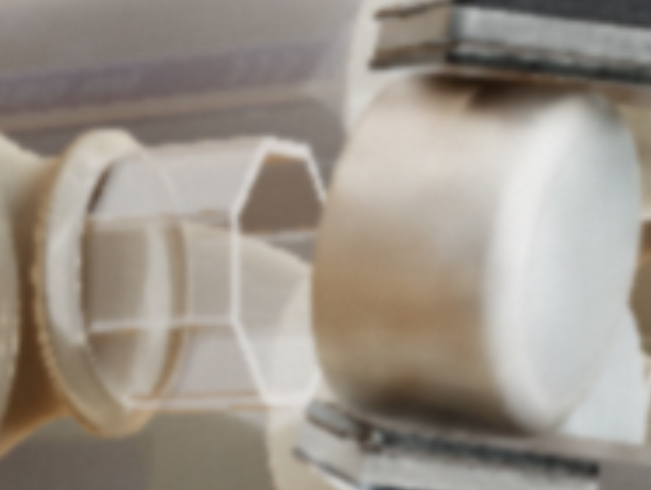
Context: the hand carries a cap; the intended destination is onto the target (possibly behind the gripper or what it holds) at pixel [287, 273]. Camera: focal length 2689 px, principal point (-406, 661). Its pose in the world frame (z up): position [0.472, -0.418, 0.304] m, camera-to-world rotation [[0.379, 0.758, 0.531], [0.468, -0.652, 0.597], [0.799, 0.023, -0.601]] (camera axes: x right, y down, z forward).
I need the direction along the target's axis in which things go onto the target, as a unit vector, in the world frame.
[0.00, 0.00, -1.00]

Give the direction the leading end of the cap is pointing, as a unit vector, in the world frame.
[-0.12, 0.16, -0.98]

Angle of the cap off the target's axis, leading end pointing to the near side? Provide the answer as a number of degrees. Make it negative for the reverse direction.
-4

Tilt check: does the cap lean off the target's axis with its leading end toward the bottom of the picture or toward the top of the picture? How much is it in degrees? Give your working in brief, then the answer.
Leading end at (390, 245)
10 mm back along its center line: (493, 258)
If it were straight, that would be at (497, 237)
The difference has a component of 20.7 px toward the bottom of the picture
At about 11.05 px/mm, that's 20.7 / 11.05 = 1.9 mm
Its rear end leans asin(1.9 / 10) = 11° that way, so its leading end points toward the top of the picture
Final answer: Up, 11°

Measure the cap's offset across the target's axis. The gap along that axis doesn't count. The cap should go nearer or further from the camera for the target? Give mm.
Nearer, 3.3 mm.

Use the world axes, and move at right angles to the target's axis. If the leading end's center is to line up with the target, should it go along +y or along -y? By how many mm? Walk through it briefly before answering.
Move toward the bottom of the picture ≈ 1.9 mm, along [0.84, -0.54, 0.00]
Move to the far side ≈ -3.3 mm, along [0.54, 0.84, 0.00]
y: 1.9 × -0.54 + -3.3 × 0.84 = -3.8 mm
Final answer: -y, 3.8 mm

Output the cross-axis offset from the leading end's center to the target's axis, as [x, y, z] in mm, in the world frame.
[-0.1, -3.8, 0.0]
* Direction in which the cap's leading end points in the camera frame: [-0.75, -0.22, 0.62]

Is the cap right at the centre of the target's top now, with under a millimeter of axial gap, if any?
No
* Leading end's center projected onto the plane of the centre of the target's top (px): (299, 252)
